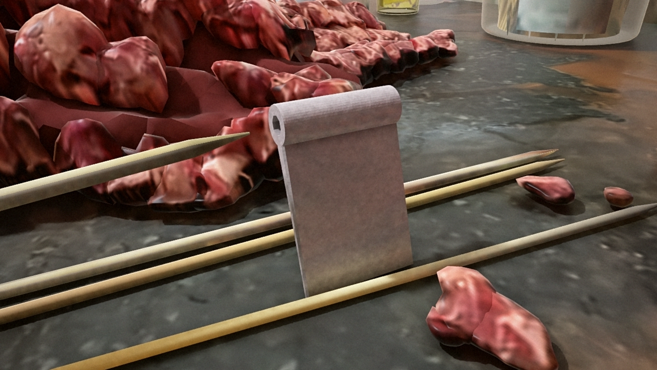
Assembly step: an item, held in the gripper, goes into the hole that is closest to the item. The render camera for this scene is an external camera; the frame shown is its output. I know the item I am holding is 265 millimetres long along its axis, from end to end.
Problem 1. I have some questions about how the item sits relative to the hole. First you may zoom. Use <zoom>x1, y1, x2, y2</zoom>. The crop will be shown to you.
<zoom>140, 50, 340, 250</zoom>
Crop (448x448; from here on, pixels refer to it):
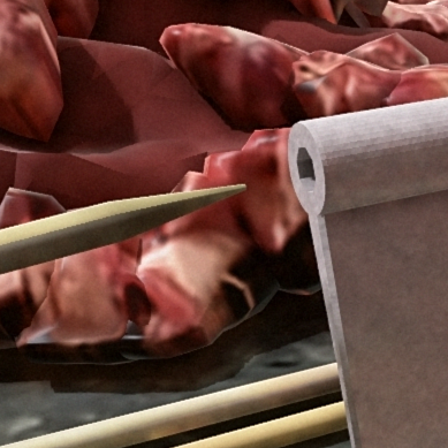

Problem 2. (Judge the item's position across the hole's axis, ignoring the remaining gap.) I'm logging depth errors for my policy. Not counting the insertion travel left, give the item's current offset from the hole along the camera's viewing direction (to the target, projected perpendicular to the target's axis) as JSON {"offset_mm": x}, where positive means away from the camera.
{"offset_mm": 1.6}

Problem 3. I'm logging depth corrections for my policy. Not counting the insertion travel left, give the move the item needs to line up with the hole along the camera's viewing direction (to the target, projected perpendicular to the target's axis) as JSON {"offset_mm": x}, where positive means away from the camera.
{"offset_mm": -1.6}

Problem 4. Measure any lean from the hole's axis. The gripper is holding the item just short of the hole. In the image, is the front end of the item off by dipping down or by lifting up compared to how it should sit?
up

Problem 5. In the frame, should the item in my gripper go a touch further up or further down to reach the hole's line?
up

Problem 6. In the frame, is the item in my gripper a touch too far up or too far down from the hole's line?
down
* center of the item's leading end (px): (245, 186)
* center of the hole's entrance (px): (305, 169)
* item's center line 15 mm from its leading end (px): (124, 219)
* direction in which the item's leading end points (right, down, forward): [0.88, -0.29, 0.38]
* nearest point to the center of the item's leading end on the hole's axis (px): (248, 180)
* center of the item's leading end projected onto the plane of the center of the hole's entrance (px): (302, 176)
